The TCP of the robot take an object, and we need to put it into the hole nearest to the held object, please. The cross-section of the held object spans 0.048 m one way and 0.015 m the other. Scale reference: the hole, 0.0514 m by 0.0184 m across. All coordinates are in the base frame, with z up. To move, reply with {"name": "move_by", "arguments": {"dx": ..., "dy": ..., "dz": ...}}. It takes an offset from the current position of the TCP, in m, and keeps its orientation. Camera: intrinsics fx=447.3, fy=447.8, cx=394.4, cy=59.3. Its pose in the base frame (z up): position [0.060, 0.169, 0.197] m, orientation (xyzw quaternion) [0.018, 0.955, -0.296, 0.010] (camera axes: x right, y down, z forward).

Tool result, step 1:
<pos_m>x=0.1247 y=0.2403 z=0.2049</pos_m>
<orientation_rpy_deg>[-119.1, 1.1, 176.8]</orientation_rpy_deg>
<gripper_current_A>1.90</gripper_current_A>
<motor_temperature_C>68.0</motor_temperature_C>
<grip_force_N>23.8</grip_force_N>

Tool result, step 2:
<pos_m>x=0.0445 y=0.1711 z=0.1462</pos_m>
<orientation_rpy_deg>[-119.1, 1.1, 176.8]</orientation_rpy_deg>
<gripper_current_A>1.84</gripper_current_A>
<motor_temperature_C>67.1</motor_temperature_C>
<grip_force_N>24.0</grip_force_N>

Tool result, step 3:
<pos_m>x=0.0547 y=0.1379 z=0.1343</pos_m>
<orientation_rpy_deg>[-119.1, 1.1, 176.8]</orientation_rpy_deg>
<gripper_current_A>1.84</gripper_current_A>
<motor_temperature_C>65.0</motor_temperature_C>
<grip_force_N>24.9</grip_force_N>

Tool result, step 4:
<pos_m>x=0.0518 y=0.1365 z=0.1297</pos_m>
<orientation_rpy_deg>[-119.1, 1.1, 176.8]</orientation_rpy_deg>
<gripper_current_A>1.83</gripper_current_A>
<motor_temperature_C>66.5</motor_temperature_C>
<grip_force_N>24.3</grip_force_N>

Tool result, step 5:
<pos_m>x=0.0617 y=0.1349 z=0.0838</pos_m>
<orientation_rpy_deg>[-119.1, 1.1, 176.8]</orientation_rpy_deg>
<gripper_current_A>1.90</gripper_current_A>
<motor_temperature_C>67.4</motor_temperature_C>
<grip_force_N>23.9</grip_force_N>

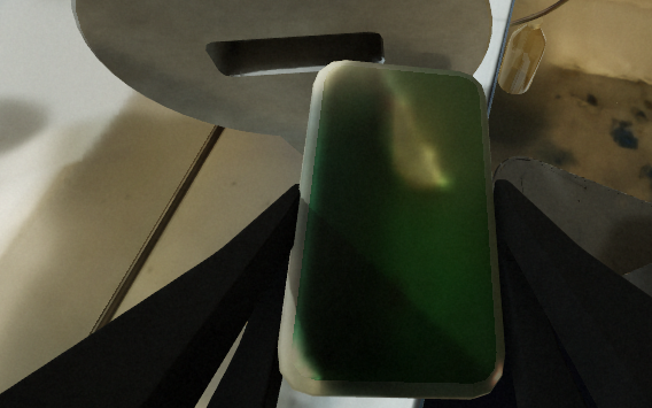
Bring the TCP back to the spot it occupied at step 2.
{"name": "move_by", "arguments": {"dx": -0.0172, "dy": 0.0362, "dz": 0.0624}}
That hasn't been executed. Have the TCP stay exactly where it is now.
{"name": "move_by", "arguments": {"dx": 0.0000, "dy": 0.0000, "dz": 0.0000}}
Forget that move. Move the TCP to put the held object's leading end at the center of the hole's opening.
{"name": "move_by", "arguments": {"dx": 0.0302, "dy": -0.0076, "dz": 0.0006}}
